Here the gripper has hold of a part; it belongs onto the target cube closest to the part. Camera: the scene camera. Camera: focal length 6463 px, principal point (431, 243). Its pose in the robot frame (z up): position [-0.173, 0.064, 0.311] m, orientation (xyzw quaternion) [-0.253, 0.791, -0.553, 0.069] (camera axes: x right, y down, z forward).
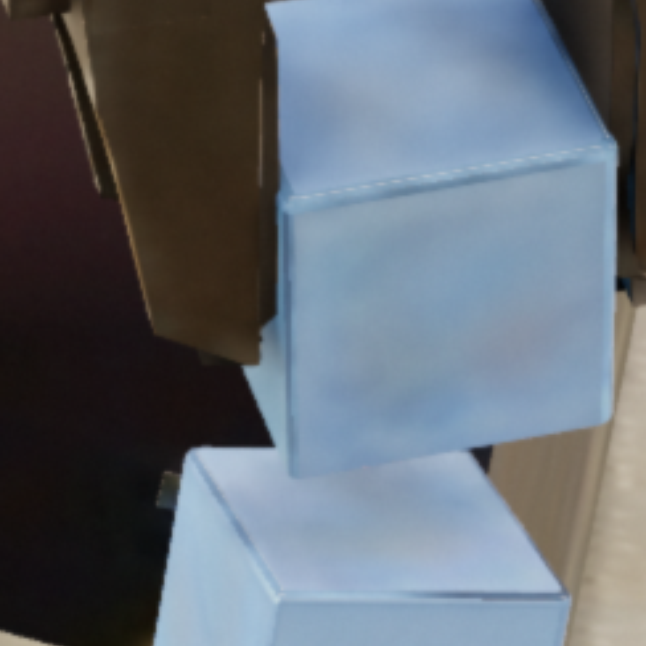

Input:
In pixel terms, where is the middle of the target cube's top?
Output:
(377, 518)
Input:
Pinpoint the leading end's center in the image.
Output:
(408, 350)
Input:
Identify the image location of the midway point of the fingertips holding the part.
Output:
(413, 252)
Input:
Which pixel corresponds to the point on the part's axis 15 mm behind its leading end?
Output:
(407, 214)
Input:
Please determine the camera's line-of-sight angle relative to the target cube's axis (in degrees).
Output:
65.3
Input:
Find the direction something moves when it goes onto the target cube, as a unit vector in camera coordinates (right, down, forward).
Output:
[-0.17, 0.91, 0.38]
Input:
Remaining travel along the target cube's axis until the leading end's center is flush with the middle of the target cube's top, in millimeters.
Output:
16.3 mm
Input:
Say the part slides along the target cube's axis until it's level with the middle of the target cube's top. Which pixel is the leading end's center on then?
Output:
(377, 516)
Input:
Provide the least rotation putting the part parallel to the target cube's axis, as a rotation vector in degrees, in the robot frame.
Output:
[17, -2, 0]
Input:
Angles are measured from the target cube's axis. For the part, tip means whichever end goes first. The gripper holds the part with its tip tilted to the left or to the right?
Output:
The tip is tilted to the right.
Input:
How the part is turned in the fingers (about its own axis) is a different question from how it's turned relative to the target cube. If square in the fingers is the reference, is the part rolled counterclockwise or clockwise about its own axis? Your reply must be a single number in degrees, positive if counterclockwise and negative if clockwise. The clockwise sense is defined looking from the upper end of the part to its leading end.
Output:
0.7
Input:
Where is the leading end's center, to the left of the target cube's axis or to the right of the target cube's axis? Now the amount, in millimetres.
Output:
0.1 mm left
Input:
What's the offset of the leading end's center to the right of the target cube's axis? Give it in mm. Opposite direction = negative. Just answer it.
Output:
-0.1
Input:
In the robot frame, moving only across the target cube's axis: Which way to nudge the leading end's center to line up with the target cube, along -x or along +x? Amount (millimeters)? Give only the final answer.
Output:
0.3 mm -x
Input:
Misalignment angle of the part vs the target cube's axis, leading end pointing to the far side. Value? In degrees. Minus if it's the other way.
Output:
15.1
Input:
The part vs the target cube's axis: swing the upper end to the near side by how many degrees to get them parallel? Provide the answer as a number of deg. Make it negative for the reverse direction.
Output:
-15.1
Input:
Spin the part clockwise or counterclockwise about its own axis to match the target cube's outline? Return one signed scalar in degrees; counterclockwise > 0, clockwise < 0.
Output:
1.1
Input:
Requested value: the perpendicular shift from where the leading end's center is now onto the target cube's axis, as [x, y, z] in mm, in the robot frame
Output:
[-0.3, 0.4, 0.0]
